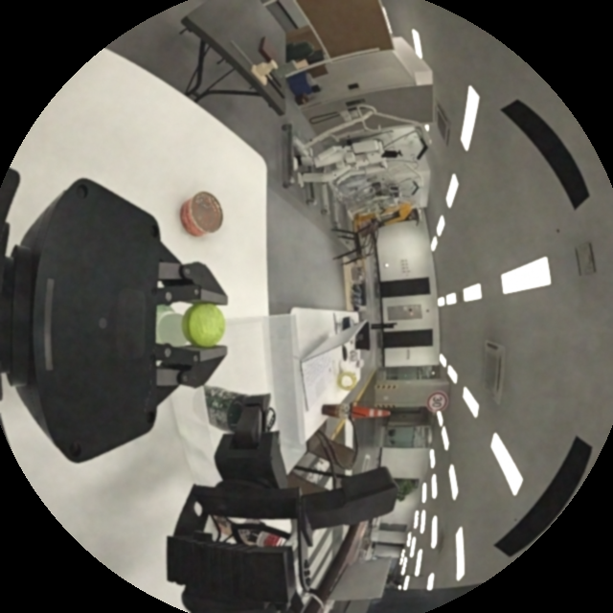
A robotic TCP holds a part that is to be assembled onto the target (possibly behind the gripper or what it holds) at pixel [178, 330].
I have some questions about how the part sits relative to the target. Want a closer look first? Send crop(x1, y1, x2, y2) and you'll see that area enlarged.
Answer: crop(130, 280, 230, 380)
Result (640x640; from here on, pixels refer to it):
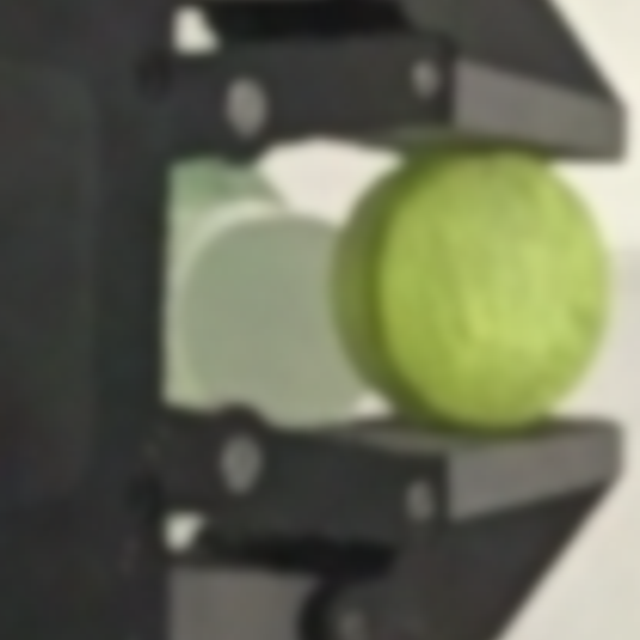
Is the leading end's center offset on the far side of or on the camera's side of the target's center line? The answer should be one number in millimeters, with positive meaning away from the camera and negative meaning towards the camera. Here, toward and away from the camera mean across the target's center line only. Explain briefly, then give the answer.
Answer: Leading end at [452, 288], target at [307, 321]
Gap along the axis ≈ 25.6 mm
Pushed straight on, it lands at [327, 291]
Its miss has a component of 20.6 px away from the camera
Scale that way ≈ 6.56 px/mm
Offset = 20.6 / 6.56 = 3.1 mm
Final answer: +3.1
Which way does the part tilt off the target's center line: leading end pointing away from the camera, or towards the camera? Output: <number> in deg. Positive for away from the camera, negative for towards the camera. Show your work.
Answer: If it were straight, the part would be seen about 39° from end-on
It's seen about 26° from end-on
Its back end leans 39 - 26 = 13° towards the camera, so its leading end points away from the camera
Final answer: +13
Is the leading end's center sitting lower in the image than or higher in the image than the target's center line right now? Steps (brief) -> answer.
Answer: Leading end at [452, 288], target at [307, 321]
Gap along the axis ≈ 25.6 mm
Pushed straight on, it lands at [327, 291]
Its miss has a component of 29.9 px up in the image
Scale that way ≈ 8.2 px/mm
Offset = 29.9 / 8.2 = 3.6 mm
Final answer: higher
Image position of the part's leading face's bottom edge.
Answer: [457, 426]
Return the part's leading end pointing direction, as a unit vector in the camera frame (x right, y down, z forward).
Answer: [-0.80, 0.06, 0.60]
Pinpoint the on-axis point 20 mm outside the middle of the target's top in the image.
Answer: [401, 321]
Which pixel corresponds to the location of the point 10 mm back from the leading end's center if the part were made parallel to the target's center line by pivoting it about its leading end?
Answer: [510, 286]
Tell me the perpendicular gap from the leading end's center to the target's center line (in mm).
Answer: 4.8
